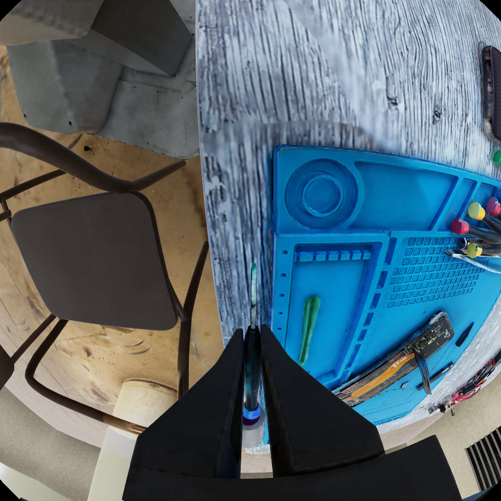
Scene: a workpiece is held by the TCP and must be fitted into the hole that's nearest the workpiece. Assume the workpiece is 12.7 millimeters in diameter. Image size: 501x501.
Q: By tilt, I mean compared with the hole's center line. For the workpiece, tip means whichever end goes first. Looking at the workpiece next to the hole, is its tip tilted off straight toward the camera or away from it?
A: Its tip is tilted off toward the camera.
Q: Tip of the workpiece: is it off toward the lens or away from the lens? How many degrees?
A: Toward the lens, 5°
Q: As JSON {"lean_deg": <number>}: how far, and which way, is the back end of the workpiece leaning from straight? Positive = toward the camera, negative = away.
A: {"lean_deg": -5}
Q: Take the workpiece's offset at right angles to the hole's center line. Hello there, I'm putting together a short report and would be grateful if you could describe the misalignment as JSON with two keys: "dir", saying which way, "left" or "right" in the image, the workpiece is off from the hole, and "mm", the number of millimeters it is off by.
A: {"dir": "right", "mm": 2.1}
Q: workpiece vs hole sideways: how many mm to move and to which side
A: 2.1 mm, left
